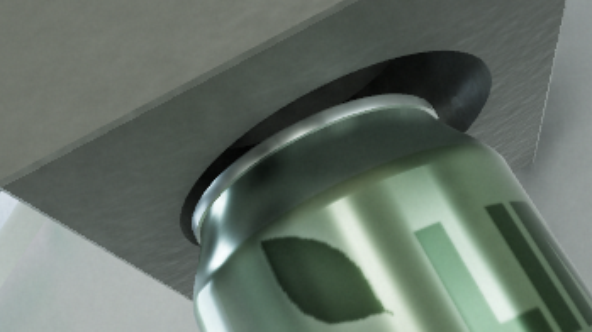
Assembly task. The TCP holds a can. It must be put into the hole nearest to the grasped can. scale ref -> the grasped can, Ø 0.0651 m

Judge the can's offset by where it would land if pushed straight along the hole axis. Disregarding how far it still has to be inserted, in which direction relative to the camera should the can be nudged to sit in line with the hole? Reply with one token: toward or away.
away
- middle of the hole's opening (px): (340, 161)
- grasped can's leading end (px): (315, 173)
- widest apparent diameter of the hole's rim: 346 px
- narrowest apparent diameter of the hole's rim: 128 px
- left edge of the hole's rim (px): (190, 241)
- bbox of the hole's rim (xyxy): [180, 50, 491, 250]
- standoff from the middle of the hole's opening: 2.1 mm
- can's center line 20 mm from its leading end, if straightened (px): (361, 262)
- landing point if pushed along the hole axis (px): (310, 165)
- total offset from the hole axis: 8.4 mm
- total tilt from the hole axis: 0°
